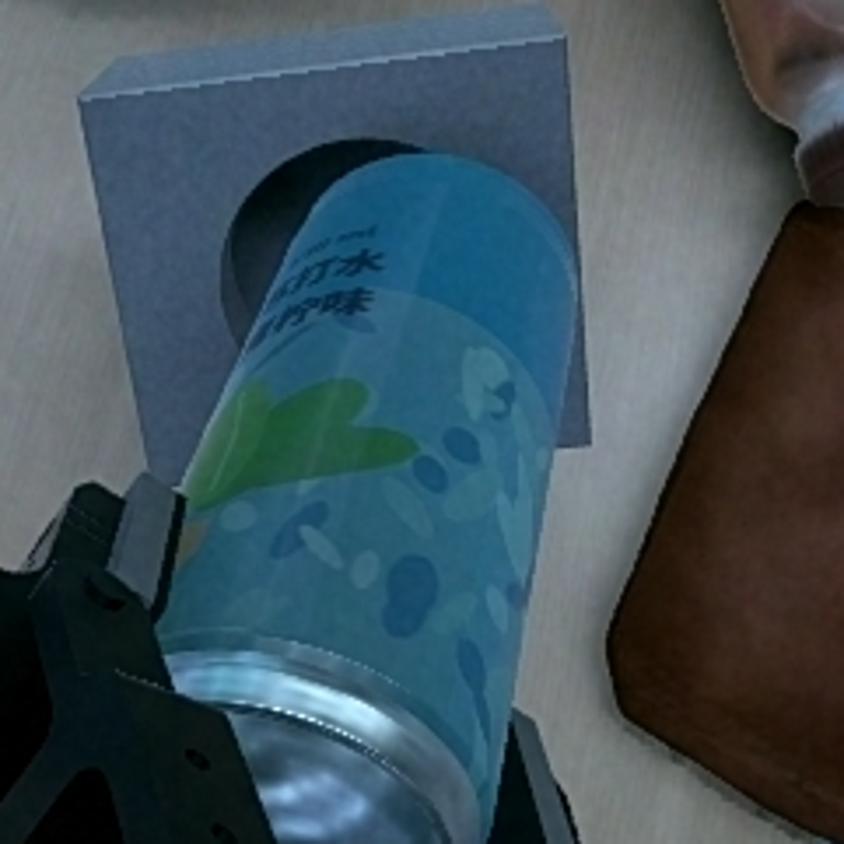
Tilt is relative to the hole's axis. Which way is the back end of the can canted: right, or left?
It's canted left.
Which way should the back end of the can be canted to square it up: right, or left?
It should be canted right.
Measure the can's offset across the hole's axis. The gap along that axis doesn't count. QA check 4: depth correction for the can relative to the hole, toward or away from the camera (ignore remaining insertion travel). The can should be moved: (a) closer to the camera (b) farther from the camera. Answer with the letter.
b
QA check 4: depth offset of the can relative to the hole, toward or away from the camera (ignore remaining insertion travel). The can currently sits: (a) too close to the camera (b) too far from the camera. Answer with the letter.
a
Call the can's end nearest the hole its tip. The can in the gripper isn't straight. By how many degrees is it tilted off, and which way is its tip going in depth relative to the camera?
16°, tip toward the camera
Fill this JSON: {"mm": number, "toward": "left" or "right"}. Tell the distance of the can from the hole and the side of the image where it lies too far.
{"mm": 12.8, "toward": "right"}
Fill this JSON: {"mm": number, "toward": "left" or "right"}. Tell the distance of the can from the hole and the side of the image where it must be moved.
{"mm": 12.8, "toward": "left"}
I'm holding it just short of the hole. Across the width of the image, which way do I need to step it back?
To the left.
